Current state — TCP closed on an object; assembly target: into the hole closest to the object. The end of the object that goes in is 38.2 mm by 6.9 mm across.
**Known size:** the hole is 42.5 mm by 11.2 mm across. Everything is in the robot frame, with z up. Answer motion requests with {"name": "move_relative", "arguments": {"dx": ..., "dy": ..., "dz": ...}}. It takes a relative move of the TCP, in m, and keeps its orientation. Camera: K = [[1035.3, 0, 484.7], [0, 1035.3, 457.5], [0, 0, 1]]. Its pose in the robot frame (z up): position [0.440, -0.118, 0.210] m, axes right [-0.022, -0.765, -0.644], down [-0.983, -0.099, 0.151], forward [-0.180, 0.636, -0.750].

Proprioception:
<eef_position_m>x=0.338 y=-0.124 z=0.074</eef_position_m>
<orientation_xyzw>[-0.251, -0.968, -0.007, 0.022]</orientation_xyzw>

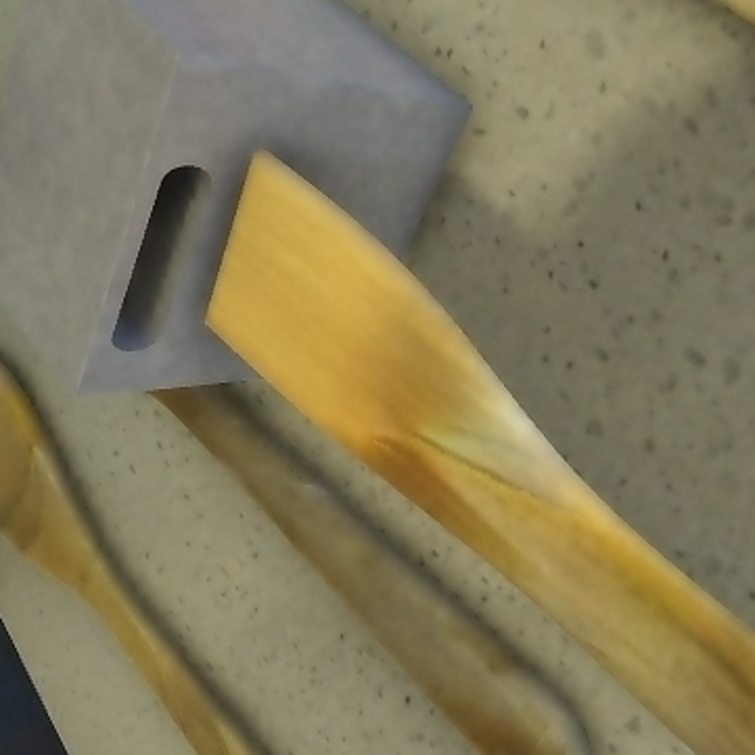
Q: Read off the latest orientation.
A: [-0.251, -0.968, -0.007, 0.022]
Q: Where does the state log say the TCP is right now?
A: x=0.338 y=-0.124 z=0.074
